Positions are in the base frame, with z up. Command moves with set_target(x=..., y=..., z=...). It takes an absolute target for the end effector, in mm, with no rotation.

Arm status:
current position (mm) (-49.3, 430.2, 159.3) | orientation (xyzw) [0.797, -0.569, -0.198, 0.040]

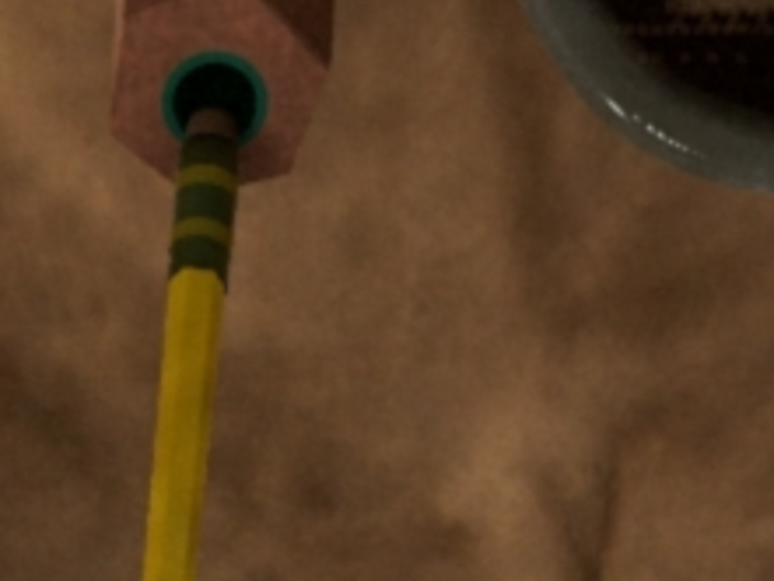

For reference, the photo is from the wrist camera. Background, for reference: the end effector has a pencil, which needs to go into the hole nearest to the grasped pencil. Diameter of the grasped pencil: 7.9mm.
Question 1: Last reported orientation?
[0.797, -0.569, -0.198, 0.040]
